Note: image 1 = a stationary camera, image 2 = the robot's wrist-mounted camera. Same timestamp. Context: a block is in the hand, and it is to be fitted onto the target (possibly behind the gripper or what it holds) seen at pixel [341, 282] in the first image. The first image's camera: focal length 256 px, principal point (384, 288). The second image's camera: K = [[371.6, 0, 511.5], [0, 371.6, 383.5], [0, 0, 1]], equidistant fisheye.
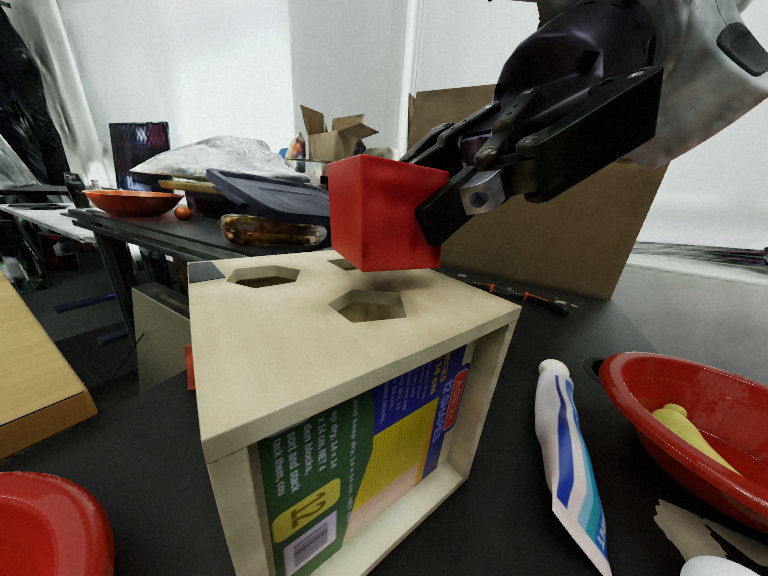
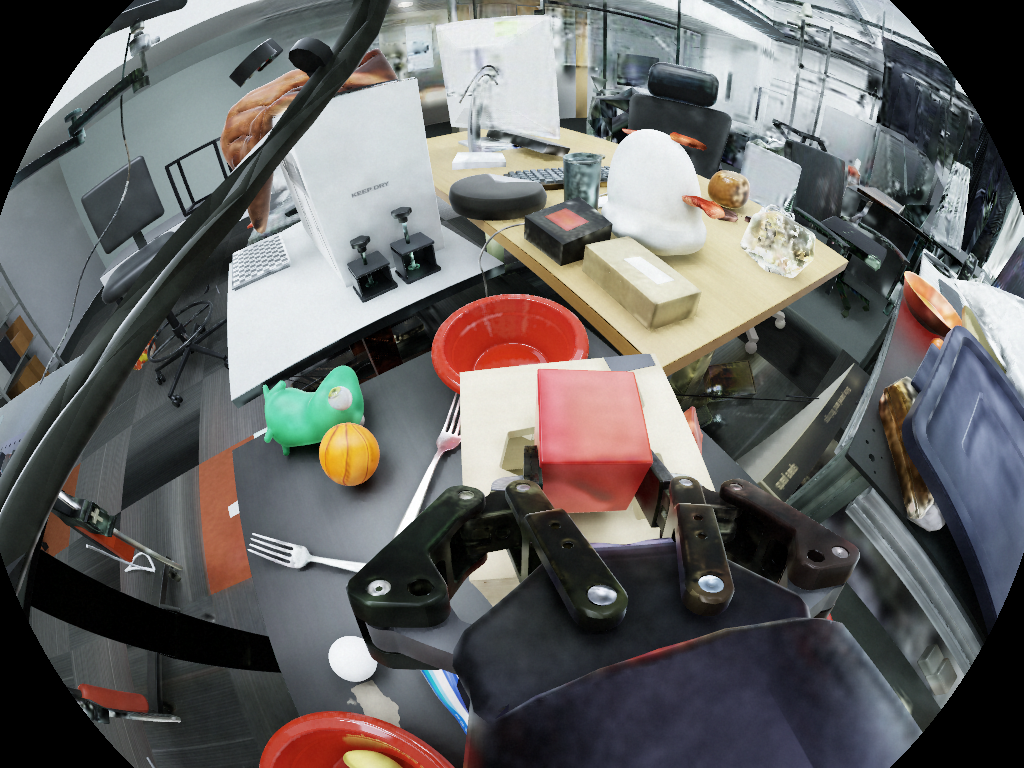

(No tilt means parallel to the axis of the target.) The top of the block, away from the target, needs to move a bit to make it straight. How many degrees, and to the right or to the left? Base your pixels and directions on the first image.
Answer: 3° to the left
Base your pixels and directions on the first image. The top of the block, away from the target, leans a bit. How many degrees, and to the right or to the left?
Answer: 3° to the right
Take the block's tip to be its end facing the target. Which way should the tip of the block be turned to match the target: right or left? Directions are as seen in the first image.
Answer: Right
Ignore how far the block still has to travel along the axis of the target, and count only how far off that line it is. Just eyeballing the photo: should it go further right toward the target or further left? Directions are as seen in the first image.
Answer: It should go further left.
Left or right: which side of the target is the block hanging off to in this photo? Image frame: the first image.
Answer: right
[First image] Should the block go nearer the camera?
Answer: Yes
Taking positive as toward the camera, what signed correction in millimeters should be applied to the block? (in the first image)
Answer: +4 mm
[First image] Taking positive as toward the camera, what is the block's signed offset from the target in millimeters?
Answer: -4 mm
